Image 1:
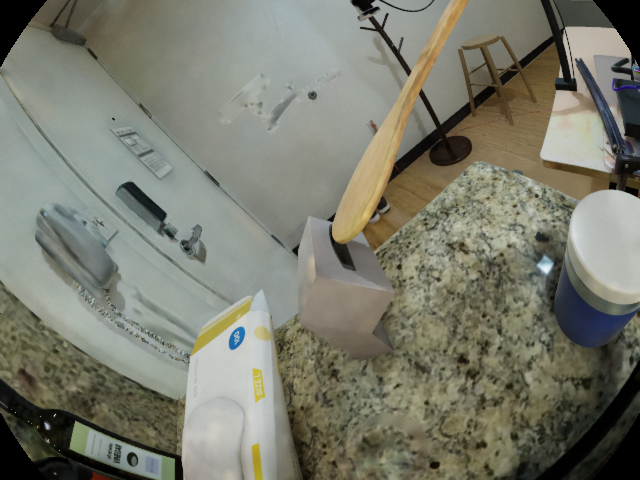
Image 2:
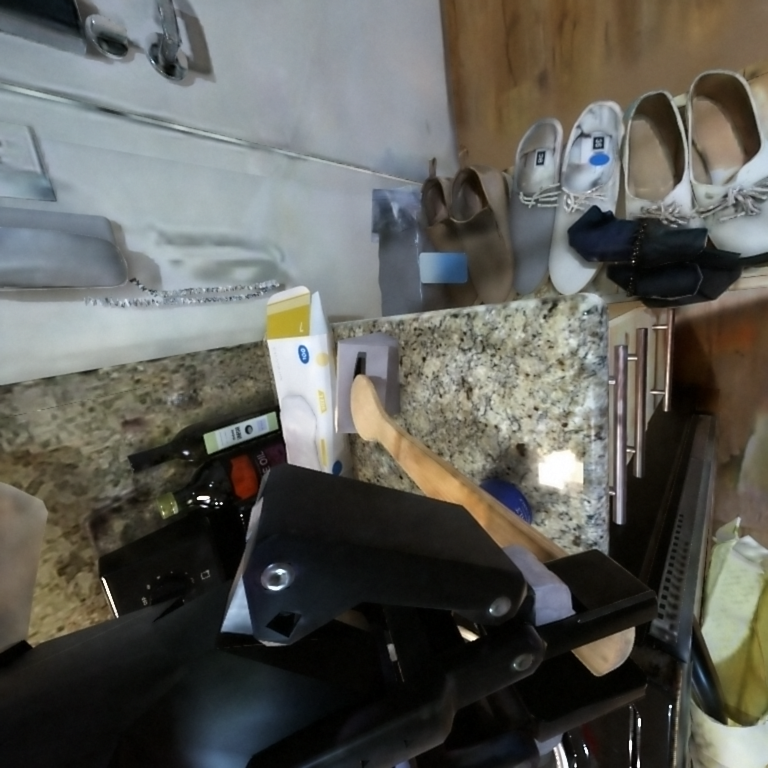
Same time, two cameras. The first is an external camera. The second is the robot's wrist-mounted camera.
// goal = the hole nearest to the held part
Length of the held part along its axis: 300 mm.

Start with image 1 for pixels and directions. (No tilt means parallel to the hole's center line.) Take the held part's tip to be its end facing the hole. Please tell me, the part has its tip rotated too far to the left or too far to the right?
Too far to the left.

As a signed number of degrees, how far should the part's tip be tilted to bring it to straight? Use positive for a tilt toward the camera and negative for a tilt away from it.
-2°

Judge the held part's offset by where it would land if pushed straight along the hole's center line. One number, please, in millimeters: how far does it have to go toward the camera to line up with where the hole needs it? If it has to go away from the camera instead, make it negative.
-12 mm

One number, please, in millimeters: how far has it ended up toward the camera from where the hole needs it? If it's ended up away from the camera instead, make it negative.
+12 mm

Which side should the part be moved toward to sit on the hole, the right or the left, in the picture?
right

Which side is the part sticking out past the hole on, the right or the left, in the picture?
left

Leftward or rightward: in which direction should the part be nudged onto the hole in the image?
Rightward
